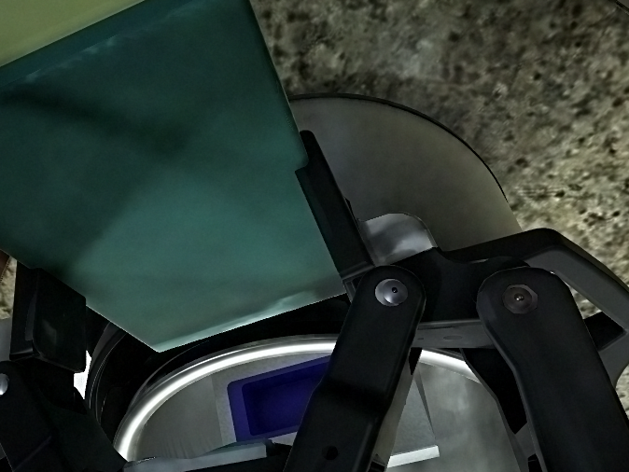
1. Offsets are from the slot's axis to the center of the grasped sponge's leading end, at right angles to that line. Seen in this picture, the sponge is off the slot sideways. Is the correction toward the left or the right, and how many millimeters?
Toward the left, 4.7 mm

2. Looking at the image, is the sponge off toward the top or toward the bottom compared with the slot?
It's off toward the top of the image.

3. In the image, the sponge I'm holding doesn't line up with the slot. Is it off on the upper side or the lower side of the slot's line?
upper

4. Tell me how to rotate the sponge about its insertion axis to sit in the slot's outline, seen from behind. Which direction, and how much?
Clockwise, 2 degrees
